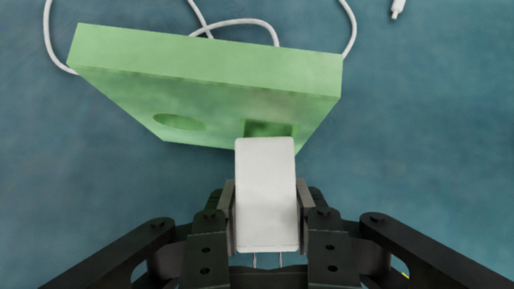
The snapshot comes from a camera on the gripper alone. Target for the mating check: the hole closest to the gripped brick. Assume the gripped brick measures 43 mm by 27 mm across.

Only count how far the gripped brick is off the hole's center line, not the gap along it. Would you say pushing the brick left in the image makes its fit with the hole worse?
Yes
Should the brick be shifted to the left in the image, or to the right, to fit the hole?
It should be shifted to the right.
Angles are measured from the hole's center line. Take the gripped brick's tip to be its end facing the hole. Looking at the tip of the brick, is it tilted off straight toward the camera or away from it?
Toward
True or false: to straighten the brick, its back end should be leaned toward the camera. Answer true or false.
true
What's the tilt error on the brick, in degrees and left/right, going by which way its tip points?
9° left
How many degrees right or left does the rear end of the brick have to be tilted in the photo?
9° left.
